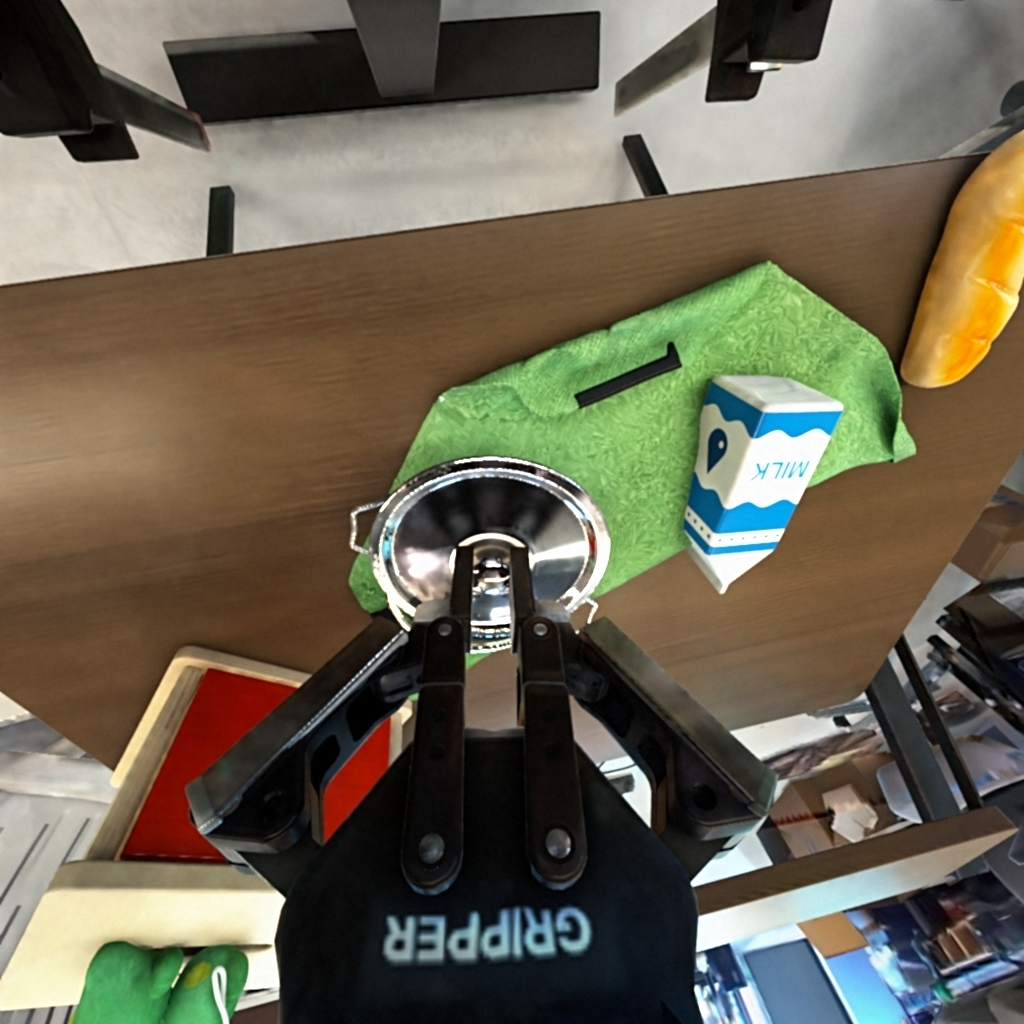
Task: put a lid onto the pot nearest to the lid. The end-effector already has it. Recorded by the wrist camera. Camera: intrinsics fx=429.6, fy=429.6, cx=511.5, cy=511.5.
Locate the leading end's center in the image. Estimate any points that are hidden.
(491, 557)
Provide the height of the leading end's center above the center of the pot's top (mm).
12.9 mm
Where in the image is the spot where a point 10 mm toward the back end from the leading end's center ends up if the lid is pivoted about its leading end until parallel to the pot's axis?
(494, 573)
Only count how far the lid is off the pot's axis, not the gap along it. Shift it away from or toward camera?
Away
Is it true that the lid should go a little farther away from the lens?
Yes
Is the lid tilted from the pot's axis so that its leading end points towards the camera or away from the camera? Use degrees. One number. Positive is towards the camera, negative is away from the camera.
1
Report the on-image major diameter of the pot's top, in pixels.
205 px
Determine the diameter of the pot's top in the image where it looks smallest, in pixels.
146 px
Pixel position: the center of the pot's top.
(489, 587)
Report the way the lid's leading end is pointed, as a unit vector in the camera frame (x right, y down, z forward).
[-0.04, -0.60, 0.80]
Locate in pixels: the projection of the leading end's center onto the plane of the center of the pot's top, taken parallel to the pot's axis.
(487, 538)
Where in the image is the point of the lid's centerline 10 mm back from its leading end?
(491, 574)
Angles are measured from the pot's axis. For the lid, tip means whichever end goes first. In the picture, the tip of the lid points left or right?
right
